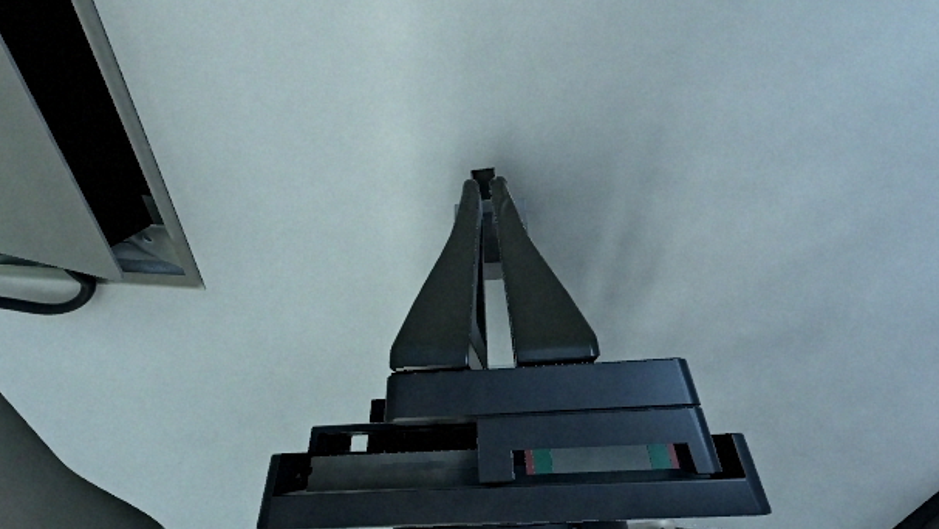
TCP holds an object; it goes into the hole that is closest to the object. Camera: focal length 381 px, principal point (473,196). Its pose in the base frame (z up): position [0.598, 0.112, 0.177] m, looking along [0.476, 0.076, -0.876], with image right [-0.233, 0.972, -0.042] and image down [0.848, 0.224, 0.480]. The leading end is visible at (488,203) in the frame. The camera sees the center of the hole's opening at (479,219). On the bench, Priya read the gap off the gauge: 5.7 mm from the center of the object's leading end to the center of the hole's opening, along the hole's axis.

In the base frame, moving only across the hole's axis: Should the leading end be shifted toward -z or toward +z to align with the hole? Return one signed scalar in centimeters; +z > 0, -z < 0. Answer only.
0.35
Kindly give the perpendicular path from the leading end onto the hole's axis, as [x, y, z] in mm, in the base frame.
[3.5, -4.0, 3.5]
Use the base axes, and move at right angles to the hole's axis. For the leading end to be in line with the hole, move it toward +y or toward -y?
-y
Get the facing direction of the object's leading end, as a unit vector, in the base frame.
[0.83, 0.32, -0.45]
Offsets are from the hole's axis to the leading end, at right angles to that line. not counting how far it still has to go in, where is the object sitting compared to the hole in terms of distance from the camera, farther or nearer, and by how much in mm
farther, 3.2 mm
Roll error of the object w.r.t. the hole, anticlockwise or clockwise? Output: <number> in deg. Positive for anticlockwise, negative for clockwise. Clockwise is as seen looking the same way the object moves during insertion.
2
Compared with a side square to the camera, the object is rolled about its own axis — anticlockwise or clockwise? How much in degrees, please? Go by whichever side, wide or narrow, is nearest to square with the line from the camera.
Clockwise, 4°
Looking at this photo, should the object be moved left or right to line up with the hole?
It should be moved left.
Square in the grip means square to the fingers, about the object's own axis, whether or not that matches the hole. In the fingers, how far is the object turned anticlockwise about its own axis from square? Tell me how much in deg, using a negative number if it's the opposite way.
2
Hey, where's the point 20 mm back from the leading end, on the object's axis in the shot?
(483,175)
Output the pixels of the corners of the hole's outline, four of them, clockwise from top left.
(465,214), (491,211), (492,225), (466,227)
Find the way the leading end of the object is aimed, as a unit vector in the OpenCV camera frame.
[0.13, 0.56, 0.82]
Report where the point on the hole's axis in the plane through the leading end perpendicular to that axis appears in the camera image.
(477,213)
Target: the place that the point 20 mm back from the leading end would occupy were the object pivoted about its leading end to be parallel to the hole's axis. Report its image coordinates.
(483,175)
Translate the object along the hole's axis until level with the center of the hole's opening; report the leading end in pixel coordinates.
(490,210)
